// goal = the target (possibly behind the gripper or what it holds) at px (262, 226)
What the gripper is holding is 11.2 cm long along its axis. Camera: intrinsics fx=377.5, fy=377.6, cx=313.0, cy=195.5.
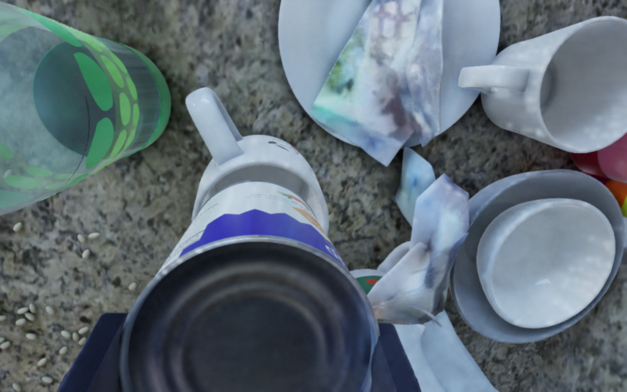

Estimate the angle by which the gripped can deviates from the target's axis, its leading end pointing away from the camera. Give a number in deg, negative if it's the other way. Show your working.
Leading end at (256, 244)
50 mm back along its center line: (256, 278)
If it were straight, that would be at (258, 288)
The difference has a component of 10.2 px towards the camera
At about 1.99 px/mm, that's 10.2 / 1.99 = 5.1 mm
Its back end leans asin(5.1 / 50) = 6° that way, so its leading end points away from the camera
Final answer: 6
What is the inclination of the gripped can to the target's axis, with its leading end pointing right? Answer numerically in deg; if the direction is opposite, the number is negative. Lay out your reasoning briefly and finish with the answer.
Leading end at (256, 244)
50 mm back along its center line: (256, 278)
If it were straight, that would be at (258, 288)
The difference has a component of 1.2 px left
At about 2.26 px/mm, that's 1.2 / 2.26 = 0.5 mm
Its back end leans asin(0.5 / 50) = 1° that way, so its leading end points right
Final answer: 1
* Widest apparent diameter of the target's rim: 128 px
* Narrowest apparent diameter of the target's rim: 117 px
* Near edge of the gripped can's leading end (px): (253, 179)
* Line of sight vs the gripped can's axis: 18°
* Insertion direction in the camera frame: [-0.16, -0.28, 0.95]
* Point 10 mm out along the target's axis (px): (262, 232)
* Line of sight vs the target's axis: 21°
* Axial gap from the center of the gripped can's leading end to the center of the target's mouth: 28.3 mm
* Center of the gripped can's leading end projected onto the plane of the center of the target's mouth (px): (256, 226)
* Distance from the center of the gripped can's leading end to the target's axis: 3.9 mm
